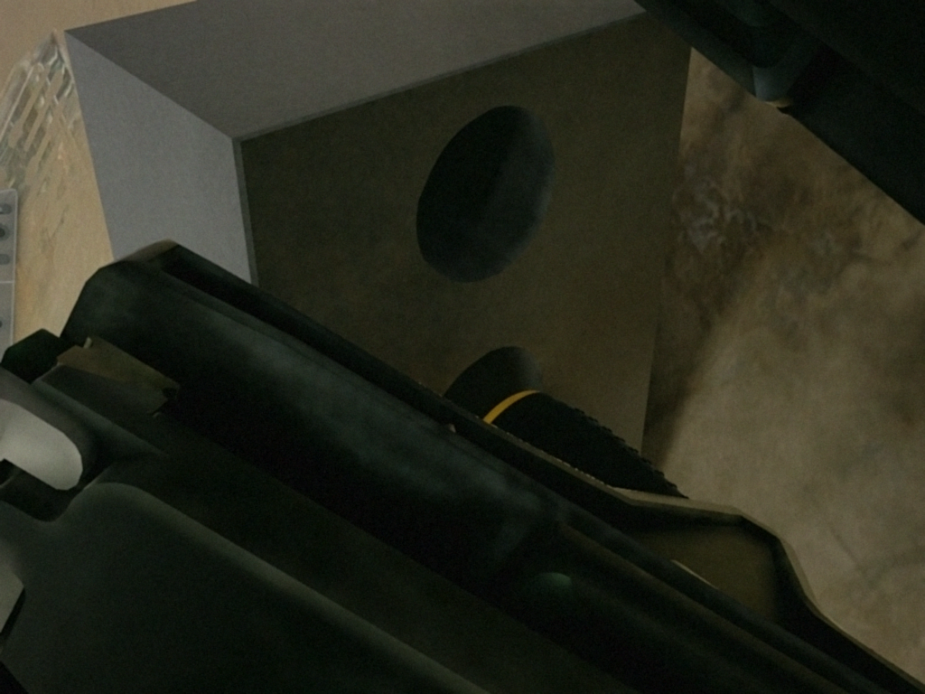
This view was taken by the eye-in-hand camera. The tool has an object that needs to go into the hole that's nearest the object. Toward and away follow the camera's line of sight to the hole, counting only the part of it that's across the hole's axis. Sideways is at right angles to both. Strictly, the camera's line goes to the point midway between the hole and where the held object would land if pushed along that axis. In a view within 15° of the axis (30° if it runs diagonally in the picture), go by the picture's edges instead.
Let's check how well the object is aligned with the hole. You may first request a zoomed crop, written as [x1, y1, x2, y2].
[380, 300, 620, 540]
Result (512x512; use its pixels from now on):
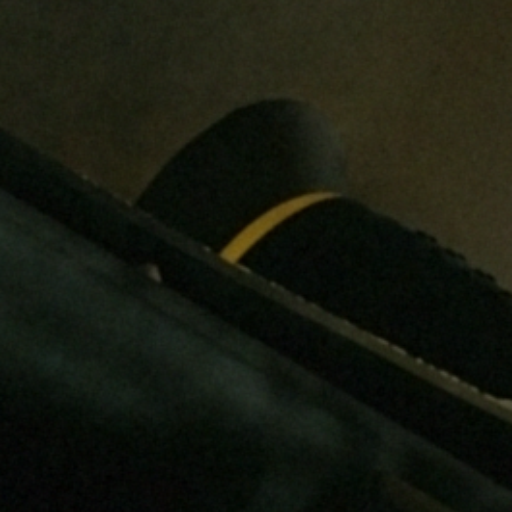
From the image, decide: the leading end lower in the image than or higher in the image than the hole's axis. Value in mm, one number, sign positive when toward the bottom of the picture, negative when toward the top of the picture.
0
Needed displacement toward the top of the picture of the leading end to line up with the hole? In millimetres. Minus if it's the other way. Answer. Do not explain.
0
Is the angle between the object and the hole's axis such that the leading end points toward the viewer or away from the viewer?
toward
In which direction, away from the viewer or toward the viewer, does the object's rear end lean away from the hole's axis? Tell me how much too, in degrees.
10° away
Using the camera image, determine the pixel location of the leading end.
(247, 262)
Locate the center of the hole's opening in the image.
(229, 252)
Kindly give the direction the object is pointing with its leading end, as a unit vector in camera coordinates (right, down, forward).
[-0.64, -0.60, 0.48]
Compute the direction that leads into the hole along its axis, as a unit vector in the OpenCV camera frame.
[-0.64, -0.45, 0.63]
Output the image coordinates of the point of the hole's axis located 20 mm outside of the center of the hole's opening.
(381, 365)
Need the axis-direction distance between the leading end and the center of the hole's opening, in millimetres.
2
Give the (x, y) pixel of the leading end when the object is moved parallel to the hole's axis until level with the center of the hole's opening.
(232, 251)
